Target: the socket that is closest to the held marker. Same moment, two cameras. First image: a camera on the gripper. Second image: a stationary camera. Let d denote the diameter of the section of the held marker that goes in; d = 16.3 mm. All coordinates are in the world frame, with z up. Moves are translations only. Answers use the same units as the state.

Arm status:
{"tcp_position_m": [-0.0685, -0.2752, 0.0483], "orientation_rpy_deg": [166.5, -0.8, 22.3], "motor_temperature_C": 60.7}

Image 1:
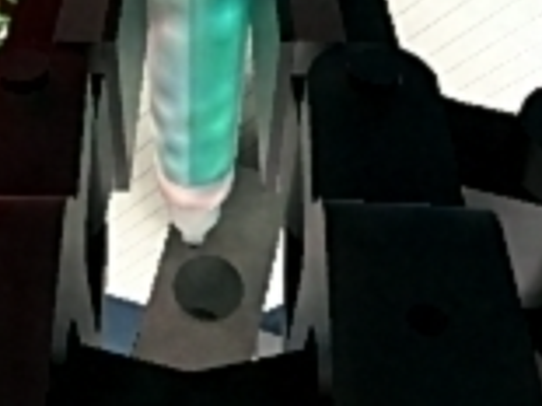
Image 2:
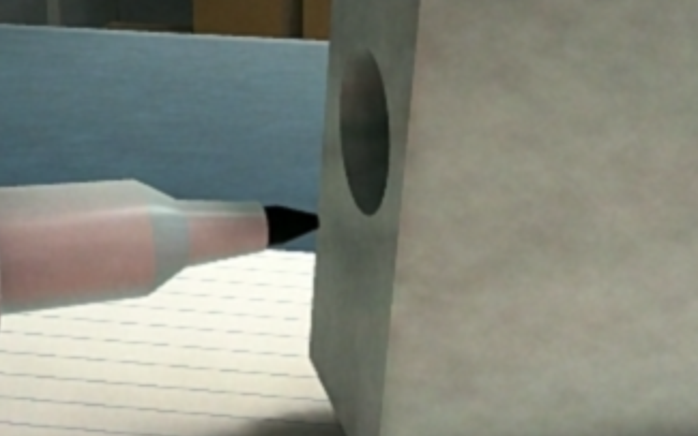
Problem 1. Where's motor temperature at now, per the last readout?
60.7 C
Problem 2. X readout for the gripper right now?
-0.0685 m
